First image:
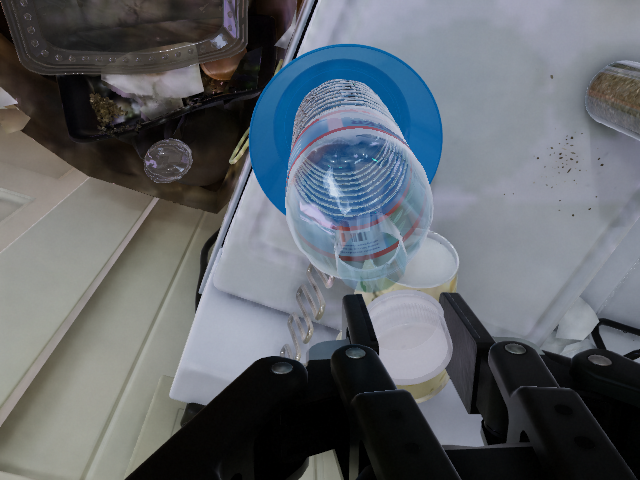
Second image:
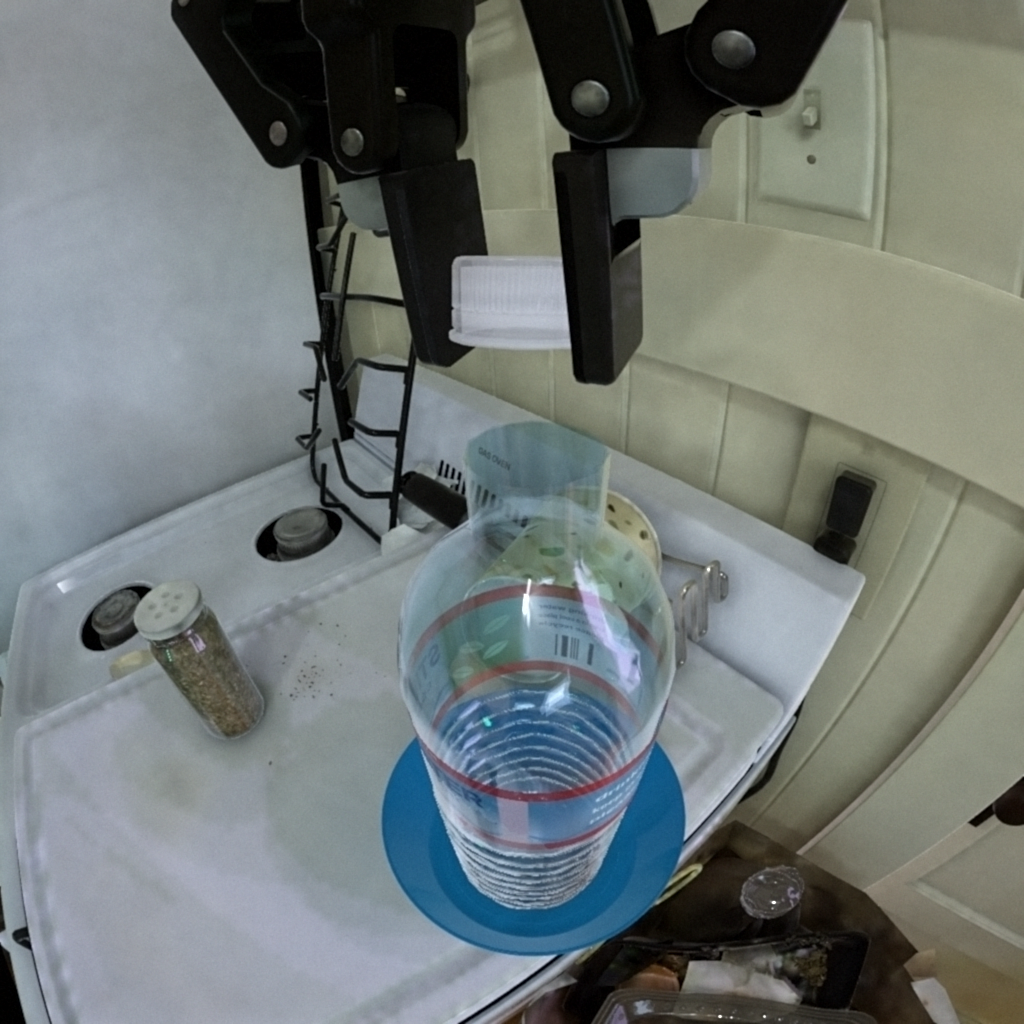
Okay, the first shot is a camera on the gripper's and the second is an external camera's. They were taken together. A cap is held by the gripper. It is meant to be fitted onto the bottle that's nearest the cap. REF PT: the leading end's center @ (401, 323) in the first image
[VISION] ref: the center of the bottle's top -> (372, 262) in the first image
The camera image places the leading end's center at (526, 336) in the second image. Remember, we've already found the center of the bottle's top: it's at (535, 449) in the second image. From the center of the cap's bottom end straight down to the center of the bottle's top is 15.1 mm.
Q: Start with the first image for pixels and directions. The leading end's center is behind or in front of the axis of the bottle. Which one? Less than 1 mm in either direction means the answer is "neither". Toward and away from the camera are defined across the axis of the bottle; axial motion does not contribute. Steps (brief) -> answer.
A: The first image: leading end at (401, 323), bottle at (372, 262)
The second image: leading end at (526, 336), bottle at (535, 449)
Let g be the gap along the axis, d the offset away from the first image's camera, and s the offset to the right in the first image
s ≈ 4.0 mm
In the first image it looks 21.7 mm out along the axis: 0.49 g + 0.87 d - 0.02 s = 21.7
In the second image it looks 21.2 mm out along the axis: 0.89 g + 0.45 d + 0.07 s = 21.2
Solving: g = 15.2 mm, d = 16.5 mm
Final answer: Behind
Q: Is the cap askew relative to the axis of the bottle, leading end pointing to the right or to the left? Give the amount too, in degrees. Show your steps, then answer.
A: Leading end at (401, 323)
10 mm back along its center line: (406, 345)
If it were straight, that would be at (407, 342)
The difference has a component of 0.8 px to the left
At about 3.23 px/mm, that's 0.8 / 3.23 = 0.2 mm
Its tail end leans asin(0.2 / 10) = 1° that way, so its leading end points to the right
Final answer: Right, 1 deg
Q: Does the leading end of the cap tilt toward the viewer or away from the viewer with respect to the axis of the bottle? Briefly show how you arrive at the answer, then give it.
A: If it were straight, the cap would be seen about 37° from end-on
It's seen about 42° from end-on
Its tail end leans 42 - 37 = 5° away from the viewer, so its leading end points toward the viewer
Final answer: Toward
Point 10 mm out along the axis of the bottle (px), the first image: (375, 277)
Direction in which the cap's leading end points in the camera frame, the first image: [-0.03, -0.53, 0.85]
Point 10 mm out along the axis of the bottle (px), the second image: (534, 393)
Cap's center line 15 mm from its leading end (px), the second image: (527, 256)
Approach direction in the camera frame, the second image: [0.04, 0.83, 0.56]
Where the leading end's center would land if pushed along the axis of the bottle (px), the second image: (528, 410)
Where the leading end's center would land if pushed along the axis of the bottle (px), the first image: (394, 298)
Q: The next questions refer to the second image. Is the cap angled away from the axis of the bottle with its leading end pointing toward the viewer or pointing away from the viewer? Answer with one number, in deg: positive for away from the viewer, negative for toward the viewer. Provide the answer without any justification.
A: -5
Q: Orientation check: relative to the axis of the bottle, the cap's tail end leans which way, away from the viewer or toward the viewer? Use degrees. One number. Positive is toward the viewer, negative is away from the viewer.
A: -5
